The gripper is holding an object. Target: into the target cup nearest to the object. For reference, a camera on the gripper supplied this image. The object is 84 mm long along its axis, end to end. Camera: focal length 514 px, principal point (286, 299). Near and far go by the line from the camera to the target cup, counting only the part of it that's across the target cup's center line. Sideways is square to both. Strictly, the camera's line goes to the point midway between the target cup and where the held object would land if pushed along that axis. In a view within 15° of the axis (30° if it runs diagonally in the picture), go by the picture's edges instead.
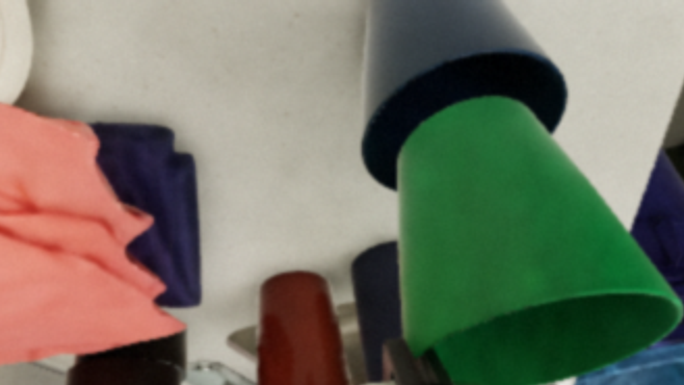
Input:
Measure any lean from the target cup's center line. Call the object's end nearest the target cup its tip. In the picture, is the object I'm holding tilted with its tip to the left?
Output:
Yes
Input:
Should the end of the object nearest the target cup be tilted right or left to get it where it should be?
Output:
right
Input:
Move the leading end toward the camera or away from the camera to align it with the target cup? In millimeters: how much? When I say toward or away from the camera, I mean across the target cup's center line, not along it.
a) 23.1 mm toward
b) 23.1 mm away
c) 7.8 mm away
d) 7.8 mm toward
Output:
c
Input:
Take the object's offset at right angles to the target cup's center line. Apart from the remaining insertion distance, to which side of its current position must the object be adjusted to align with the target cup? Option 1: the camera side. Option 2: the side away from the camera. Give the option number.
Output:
2
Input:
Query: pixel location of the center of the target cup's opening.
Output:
(460, 135)
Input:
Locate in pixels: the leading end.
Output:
(463, 150)
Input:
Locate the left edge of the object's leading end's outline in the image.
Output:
(398, 176)
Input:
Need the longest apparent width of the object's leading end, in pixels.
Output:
148
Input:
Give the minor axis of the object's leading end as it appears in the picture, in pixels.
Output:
86
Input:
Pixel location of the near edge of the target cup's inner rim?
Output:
(439, 65)
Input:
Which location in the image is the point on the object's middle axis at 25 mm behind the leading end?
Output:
(482, 202)
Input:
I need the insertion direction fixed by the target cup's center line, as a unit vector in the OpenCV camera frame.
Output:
[-0.07, -0.89, 0.45]
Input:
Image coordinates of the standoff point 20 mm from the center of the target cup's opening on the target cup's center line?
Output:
(471, 173)
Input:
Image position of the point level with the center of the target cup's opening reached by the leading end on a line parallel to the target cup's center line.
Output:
(455, 123)
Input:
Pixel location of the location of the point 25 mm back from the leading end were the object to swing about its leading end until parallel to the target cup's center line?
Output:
(479, 203)
